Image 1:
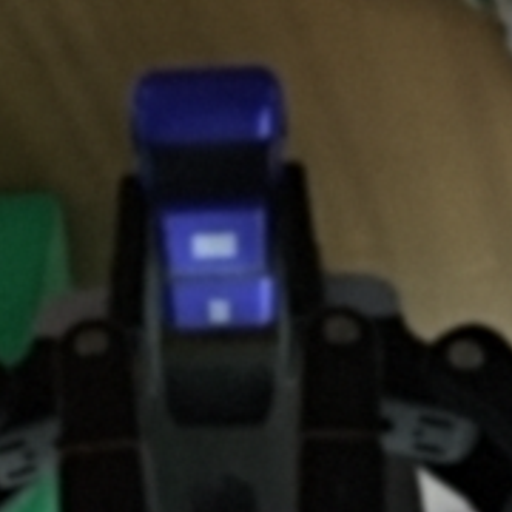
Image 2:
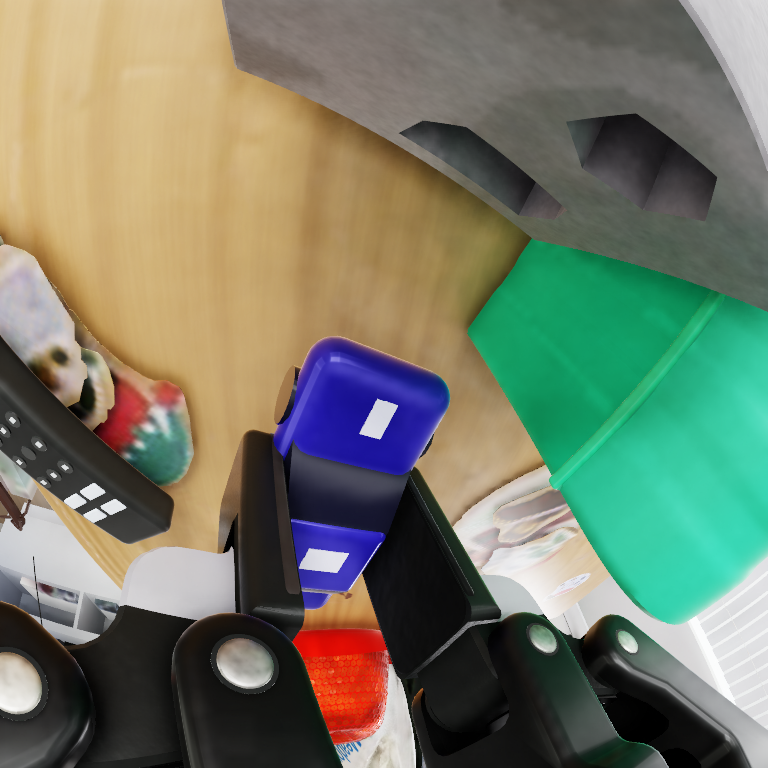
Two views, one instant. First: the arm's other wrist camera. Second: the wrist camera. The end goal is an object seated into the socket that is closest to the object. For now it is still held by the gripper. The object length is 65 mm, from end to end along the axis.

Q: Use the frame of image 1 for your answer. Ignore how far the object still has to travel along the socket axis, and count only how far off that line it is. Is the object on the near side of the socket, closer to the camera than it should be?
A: Yes
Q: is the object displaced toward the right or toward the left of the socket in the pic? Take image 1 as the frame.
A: toward the right
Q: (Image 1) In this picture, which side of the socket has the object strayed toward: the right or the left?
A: It has strayed toward the right.
